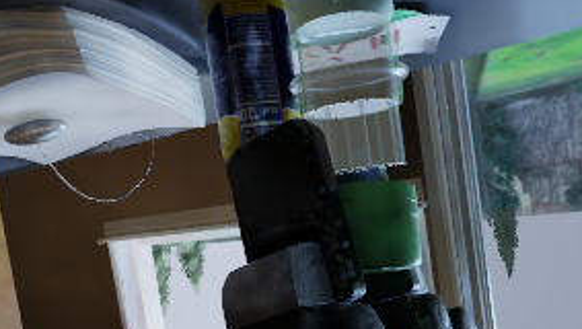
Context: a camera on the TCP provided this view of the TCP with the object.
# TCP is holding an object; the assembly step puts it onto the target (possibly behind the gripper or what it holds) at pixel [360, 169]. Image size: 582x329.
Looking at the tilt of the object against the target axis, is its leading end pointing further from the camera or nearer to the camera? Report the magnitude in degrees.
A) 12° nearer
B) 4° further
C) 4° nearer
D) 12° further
D

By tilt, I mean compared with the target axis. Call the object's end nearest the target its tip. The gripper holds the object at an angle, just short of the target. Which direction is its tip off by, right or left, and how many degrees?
Right, 2 degrees

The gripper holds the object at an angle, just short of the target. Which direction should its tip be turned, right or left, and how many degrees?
Left, 2 degrees

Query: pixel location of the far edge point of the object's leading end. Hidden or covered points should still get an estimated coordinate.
[358, 204]

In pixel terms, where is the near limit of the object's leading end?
[354, 181]

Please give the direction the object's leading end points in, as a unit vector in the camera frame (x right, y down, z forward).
[-0.09, -0.98, 0.15]

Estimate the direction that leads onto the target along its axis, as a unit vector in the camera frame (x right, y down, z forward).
[-0.14, -0.99, -0.05]

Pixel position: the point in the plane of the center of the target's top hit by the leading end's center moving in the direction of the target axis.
[353, 170]
